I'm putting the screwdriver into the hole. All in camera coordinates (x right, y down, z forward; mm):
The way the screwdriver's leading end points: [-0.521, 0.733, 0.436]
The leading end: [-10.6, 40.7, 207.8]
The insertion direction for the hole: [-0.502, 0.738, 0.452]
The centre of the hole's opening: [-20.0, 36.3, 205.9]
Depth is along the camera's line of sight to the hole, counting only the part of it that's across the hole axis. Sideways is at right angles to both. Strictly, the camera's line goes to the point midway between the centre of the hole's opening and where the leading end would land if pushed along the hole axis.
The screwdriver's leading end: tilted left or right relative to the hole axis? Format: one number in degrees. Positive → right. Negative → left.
-1
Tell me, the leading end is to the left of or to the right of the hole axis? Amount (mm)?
right, 10.1 mm
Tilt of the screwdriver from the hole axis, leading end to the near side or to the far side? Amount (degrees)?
near side, 1 deg
